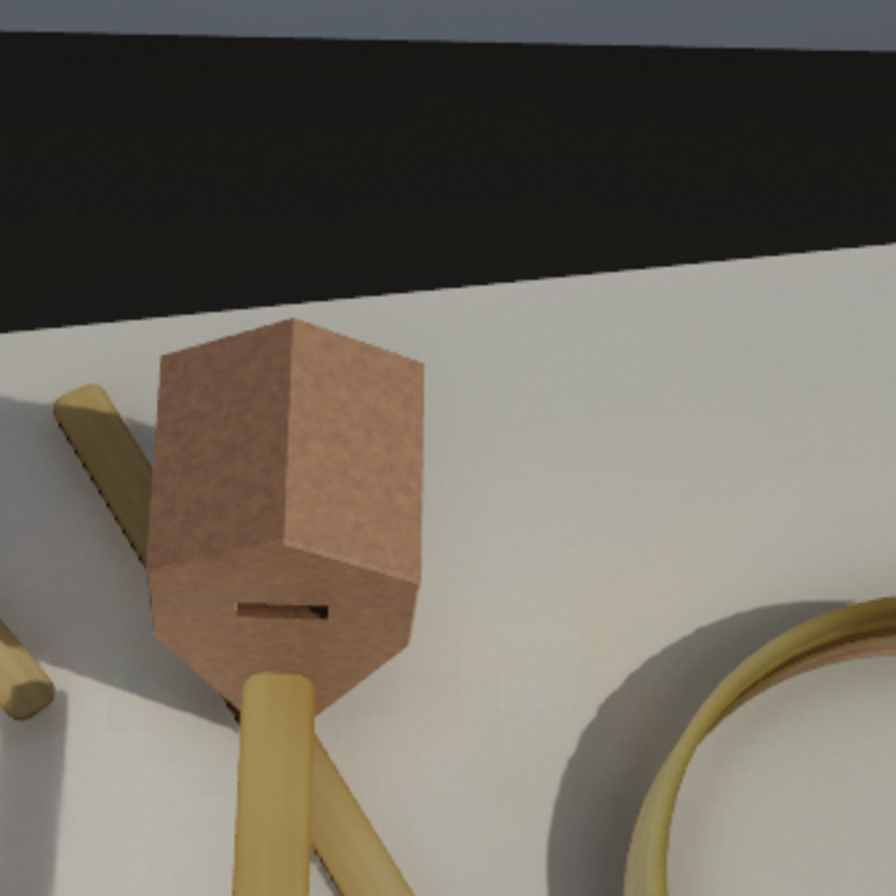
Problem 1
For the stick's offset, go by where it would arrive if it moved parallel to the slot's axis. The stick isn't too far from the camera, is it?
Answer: No, it isn't.

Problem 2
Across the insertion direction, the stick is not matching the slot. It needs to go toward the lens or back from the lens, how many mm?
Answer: Back from the lens, 5.3 mm.
